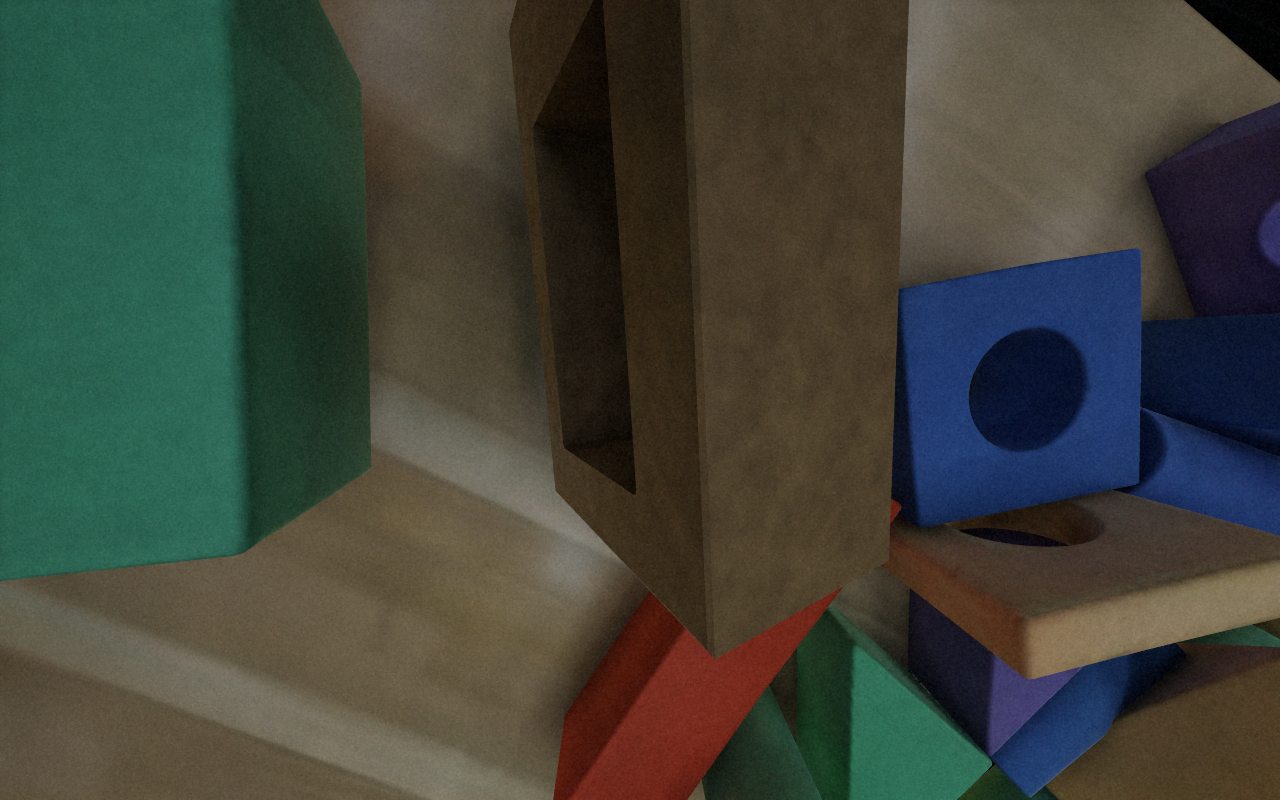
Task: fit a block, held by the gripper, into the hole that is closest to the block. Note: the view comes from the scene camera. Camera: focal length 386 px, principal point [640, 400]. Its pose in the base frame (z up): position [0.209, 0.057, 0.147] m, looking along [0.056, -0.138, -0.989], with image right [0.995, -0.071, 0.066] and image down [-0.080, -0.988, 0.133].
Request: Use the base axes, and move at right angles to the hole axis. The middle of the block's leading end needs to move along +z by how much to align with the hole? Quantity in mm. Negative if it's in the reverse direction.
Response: -2
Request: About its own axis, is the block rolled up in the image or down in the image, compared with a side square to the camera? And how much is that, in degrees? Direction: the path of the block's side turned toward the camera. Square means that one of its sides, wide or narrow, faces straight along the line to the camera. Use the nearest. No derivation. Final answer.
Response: up, 14°
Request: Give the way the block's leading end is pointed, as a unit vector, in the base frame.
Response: [0.96, -0.10, -0.25]
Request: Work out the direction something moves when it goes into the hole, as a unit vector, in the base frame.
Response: [0.91, 0.00, -0.42]
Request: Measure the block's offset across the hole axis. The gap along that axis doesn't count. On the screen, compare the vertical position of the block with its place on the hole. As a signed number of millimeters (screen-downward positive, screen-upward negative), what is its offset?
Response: -4 mm
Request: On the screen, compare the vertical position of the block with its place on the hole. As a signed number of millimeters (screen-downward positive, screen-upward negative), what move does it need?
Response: +4 mm
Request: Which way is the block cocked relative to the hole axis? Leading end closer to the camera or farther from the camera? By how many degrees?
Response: closer, 12°
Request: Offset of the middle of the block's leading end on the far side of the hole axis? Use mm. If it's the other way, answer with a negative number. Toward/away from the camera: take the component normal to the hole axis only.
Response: -1
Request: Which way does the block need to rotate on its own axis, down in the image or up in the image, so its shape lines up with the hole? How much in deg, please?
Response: down, 3°
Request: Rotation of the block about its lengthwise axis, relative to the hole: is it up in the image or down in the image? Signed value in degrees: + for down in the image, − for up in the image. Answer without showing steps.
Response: -3
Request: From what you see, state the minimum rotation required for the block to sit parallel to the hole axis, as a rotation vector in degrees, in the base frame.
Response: [3, 11, 5]
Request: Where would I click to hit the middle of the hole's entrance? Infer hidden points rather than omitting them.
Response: [576, 284]
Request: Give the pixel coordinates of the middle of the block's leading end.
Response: [324, 251]
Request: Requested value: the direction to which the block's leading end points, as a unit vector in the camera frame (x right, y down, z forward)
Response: [0.95, -0.01, 0.31]
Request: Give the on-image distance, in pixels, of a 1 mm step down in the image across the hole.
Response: 5.2
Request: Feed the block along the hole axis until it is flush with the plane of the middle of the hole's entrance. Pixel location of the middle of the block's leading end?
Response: [578, 261]
